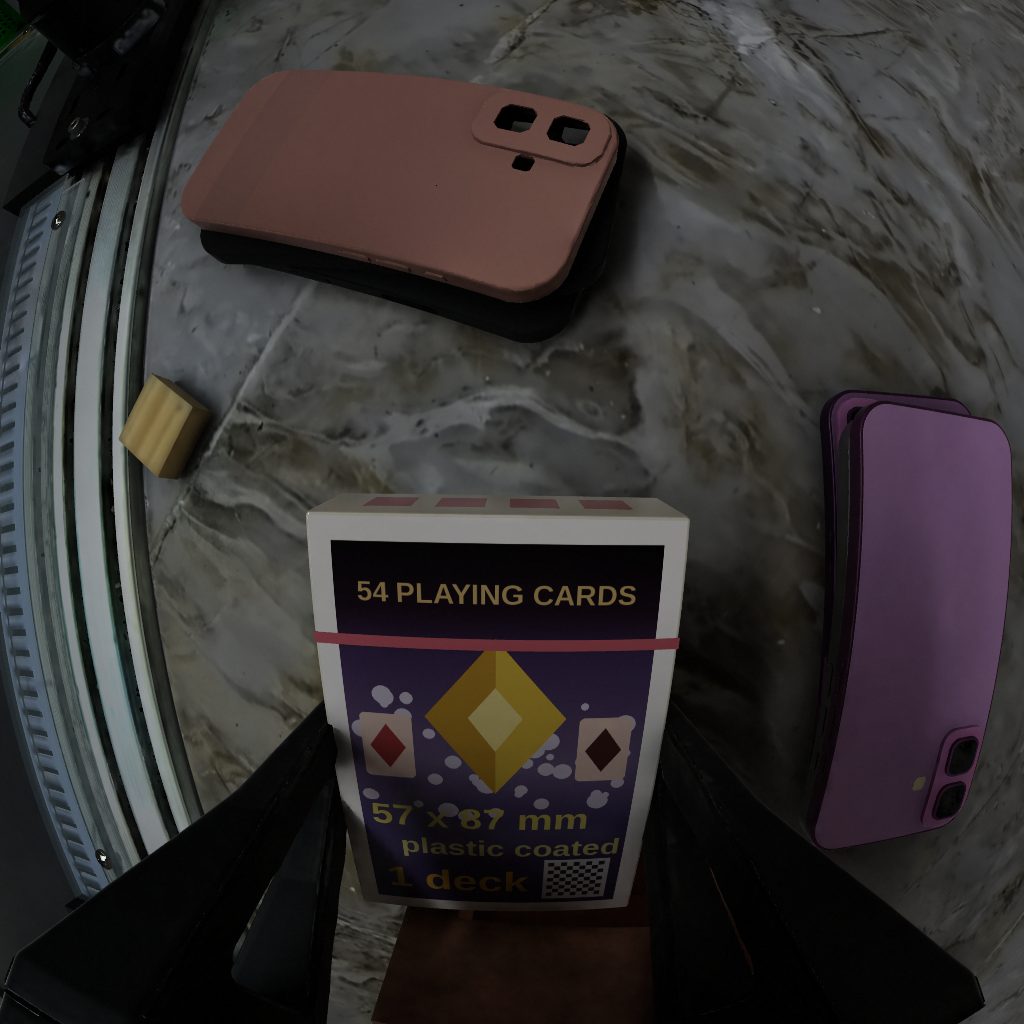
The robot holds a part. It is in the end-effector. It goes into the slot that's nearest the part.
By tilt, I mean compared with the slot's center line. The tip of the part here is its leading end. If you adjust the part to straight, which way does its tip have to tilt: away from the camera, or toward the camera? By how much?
Away from the camera, 5.2 degrees

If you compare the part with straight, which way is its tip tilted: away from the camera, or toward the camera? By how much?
Toward the camera, 5.2 degrees

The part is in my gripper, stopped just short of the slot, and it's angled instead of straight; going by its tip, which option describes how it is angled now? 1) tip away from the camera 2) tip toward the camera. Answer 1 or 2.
2

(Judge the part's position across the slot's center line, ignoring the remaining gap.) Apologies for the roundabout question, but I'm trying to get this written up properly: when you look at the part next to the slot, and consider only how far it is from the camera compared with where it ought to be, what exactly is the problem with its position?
It's too close to the camera

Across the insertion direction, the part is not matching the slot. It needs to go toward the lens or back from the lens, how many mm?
Back from the lens, 3.4 mm.

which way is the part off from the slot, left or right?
left

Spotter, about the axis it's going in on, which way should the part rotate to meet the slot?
Clockwise

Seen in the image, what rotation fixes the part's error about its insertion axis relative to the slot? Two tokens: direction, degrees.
clockwise 6.4
